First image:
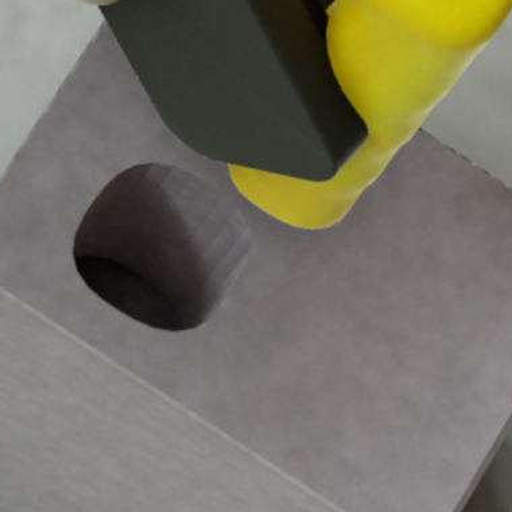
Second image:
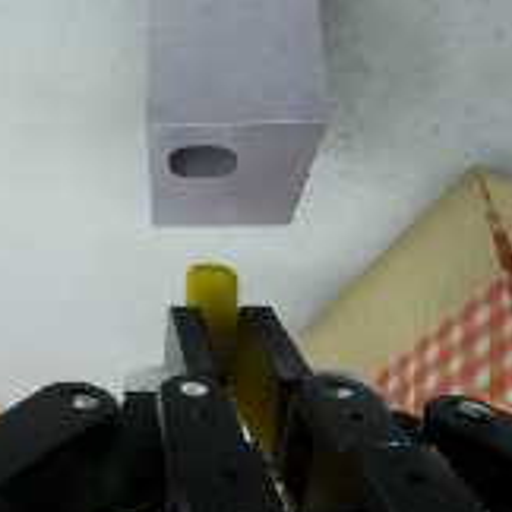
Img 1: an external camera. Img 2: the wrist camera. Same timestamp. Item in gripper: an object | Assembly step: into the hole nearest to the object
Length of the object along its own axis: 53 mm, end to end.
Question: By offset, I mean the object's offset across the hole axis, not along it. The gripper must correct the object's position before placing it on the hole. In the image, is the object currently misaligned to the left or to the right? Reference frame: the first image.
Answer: To the right

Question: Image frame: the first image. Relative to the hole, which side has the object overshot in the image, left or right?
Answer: Right

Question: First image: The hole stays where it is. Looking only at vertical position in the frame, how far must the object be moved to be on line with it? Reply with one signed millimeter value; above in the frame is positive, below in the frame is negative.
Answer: +0.9 mm

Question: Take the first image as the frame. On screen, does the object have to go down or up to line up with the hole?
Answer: Up

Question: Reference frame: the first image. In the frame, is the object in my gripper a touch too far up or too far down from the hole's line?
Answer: down
